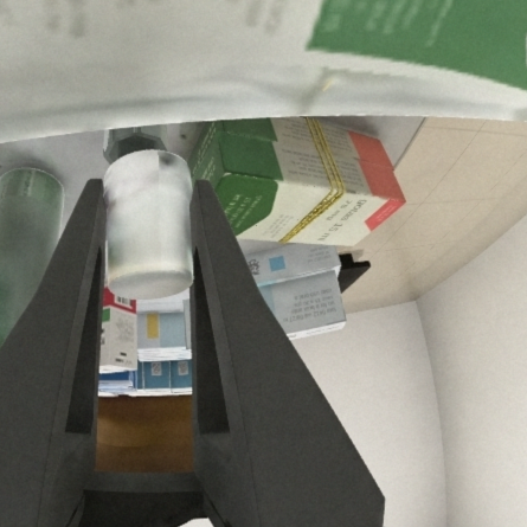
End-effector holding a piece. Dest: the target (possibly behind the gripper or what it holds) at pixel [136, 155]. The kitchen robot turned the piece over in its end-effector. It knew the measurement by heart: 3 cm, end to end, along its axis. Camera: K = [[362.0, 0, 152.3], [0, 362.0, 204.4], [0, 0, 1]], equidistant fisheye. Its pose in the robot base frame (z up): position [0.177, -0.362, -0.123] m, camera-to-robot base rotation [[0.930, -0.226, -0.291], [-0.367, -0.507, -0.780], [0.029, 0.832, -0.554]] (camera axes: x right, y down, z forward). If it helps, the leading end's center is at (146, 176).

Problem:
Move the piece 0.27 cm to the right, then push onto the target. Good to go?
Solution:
No. That move goes the wrong way. Move the piece 0.27 cm to the left. Then push it straight on.
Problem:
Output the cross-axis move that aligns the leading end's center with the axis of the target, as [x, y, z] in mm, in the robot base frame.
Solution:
[-2.4, 1.1, 0.0]
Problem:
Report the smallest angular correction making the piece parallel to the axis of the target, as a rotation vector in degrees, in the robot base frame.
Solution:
[0, 0, 0]
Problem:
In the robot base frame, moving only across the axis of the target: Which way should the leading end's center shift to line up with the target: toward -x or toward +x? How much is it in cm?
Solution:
-x, 0.24 cm
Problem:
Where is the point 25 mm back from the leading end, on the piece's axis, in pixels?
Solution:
(149, 267)
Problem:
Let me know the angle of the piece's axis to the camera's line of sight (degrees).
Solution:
52°
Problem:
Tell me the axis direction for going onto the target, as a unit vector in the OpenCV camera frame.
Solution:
[-0.03, -0.83, 0.55]
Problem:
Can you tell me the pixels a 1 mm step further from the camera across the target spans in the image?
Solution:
2.5
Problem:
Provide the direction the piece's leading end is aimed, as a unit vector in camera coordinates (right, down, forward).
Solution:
[-0.03, -0.83, 0.56]
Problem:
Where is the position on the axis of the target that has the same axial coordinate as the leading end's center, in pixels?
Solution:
(136, 176)
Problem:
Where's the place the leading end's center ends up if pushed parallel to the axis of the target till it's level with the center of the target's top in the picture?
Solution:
(146, 155)
